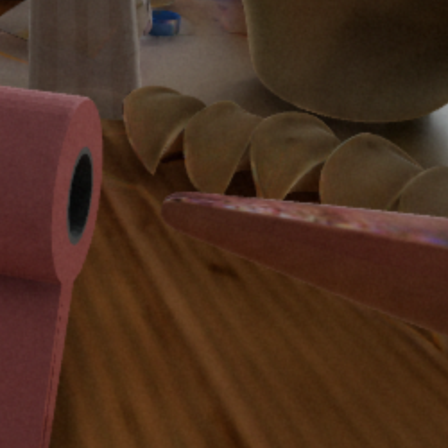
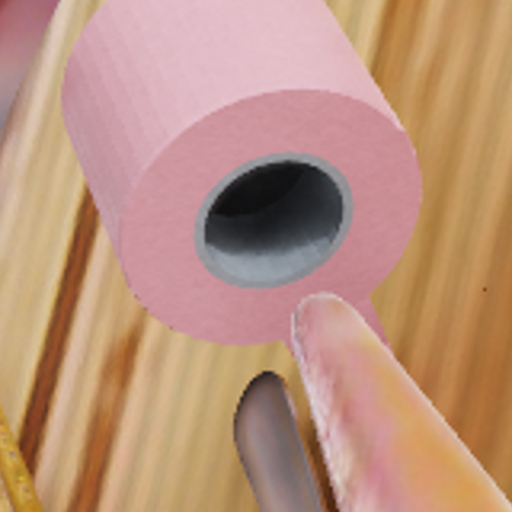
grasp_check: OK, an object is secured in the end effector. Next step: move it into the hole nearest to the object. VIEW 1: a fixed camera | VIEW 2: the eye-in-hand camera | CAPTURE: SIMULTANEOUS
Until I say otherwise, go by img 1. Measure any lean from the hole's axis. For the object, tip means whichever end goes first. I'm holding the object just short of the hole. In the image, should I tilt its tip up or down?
Down
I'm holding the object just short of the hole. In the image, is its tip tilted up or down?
Up
